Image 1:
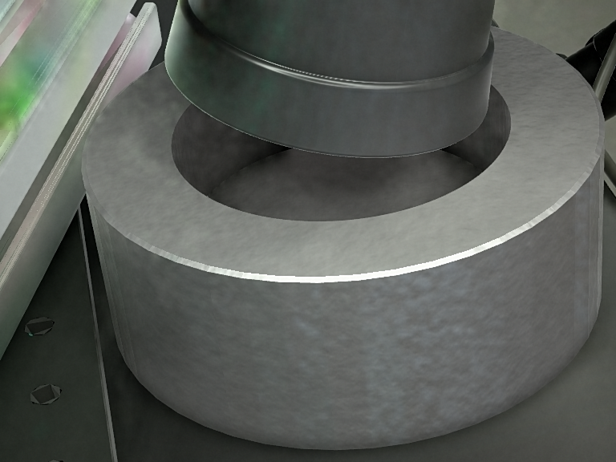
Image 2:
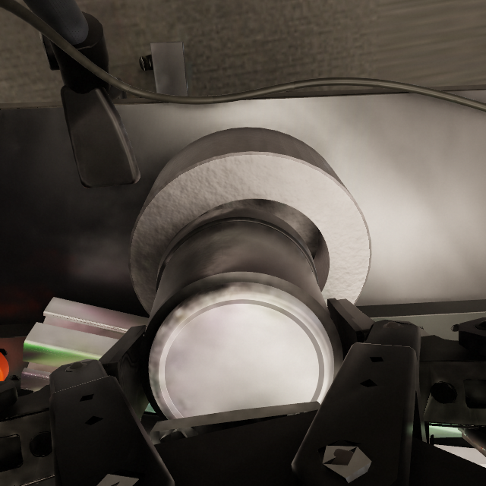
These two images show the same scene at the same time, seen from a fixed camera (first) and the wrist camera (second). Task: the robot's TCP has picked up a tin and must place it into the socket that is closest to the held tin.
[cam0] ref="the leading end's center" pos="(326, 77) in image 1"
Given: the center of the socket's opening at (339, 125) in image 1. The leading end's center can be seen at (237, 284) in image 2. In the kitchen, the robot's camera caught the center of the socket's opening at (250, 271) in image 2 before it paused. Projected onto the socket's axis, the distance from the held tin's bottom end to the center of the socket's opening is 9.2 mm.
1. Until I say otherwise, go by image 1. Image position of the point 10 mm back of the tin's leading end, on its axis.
(333, 38)

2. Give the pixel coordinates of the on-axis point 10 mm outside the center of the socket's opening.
(336, 87)

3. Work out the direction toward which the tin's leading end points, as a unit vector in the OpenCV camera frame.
[-0.15, 0.84, 0.52]

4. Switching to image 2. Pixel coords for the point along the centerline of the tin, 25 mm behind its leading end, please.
(237, 306)

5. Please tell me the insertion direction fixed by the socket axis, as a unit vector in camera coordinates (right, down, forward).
[-0.03, -0.49, 0.87]

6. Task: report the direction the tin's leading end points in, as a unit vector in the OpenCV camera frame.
[-0.02, -0.26, 0.96]

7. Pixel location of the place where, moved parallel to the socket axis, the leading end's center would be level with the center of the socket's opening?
(236, 273)

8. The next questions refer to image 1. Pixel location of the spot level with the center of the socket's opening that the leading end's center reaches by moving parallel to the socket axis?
(330, 112)

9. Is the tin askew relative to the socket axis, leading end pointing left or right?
Left

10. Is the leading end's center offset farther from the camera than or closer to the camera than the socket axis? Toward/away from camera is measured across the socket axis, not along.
Farther

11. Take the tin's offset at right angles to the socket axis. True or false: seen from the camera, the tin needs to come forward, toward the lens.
True

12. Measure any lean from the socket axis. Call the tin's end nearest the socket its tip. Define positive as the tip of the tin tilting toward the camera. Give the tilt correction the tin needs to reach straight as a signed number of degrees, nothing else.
-2.1

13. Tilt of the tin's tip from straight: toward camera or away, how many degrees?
Toward, 2.1°
